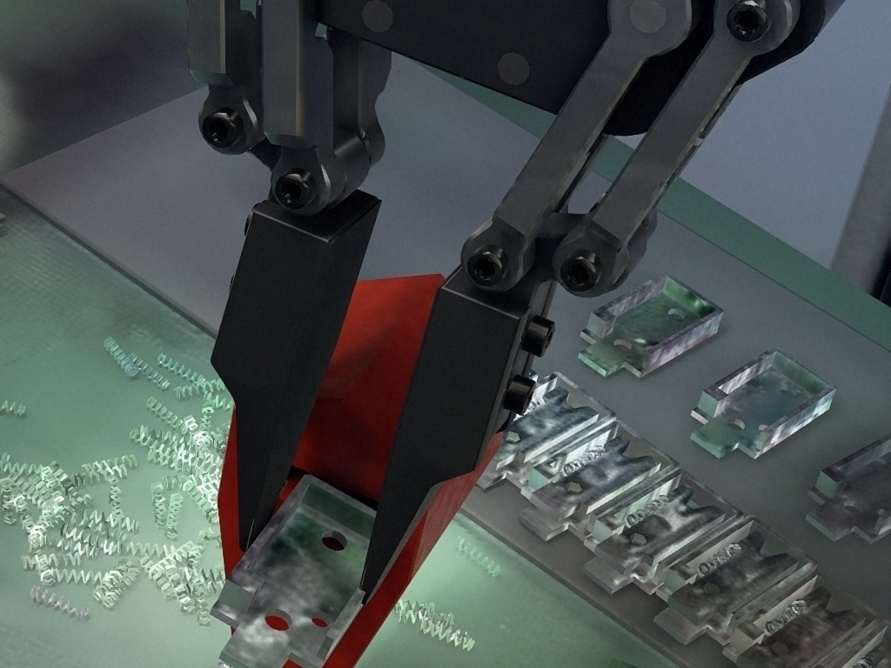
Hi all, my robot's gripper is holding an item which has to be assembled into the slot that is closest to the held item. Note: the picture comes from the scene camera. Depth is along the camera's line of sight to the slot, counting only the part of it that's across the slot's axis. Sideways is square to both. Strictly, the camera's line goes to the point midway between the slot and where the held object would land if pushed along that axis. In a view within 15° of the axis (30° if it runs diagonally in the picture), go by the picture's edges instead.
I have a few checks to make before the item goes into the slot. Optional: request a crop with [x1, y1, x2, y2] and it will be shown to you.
[170, 288, 550, 668]
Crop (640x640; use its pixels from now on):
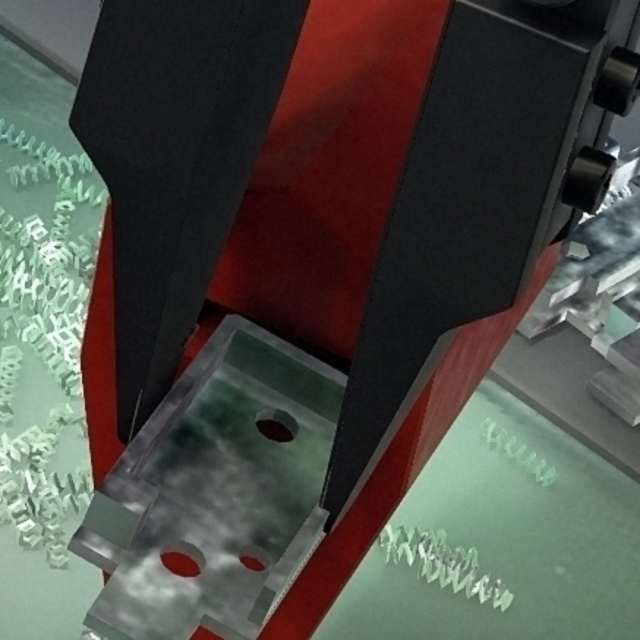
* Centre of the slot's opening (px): [254, 351]
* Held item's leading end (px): [305, 380]
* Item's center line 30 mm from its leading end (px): [171, 570]
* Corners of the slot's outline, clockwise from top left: [167, 281], [355, 362], [341, 422], [155, 342]
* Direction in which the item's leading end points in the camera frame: [0.37, -0.50, 0.78]
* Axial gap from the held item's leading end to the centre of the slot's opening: 0.5 cm
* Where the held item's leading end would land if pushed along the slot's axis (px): [325, 353]
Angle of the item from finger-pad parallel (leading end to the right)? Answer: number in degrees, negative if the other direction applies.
0
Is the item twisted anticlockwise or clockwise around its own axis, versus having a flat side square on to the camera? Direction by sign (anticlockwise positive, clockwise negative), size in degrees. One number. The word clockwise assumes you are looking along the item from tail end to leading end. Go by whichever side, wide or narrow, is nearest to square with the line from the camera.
8
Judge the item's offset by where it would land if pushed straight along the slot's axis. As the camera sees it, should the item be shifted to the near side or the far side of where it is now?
the far side
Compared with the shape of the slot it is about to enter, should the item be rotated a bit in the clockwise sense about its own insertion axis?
No
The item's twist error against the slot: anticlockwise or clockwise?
The twist error is clockwise.
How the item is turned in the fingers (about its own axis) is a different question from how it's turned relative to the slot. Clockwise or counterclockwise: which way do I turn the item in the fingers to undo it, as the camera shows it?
counterclockwise
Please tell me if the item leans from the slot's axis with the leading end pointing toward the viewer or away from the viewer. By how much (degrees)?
Away, 1 degree
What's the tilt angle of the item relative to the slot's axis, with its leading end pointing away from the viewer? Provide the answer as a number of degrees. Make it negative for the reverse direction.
1
